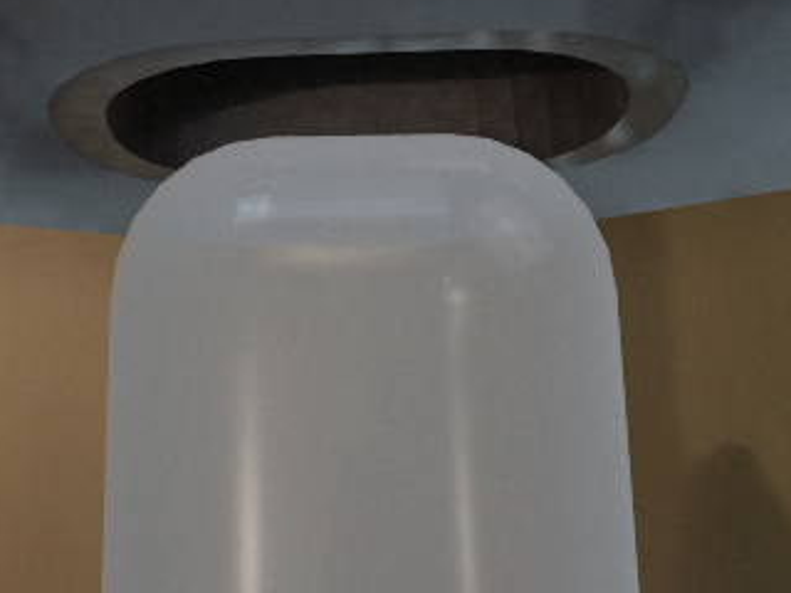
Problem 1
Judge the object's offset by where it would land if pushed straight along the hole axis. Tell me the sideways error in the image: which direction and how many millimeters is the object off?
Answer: Left, 0.7 mm
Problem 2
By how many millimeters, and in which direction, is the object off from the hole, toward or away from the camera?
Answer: 1.9 mm away from the camera
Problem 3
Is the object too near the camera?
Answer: No
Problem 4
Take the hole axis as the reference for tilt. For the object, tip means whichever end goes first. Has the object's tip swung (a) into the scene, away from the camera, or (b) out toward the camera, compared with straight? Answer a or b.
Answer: b
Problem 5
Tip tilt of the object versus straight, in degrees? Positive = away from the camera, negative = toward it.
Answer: -8°
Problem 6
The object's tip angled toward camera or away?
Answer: toward
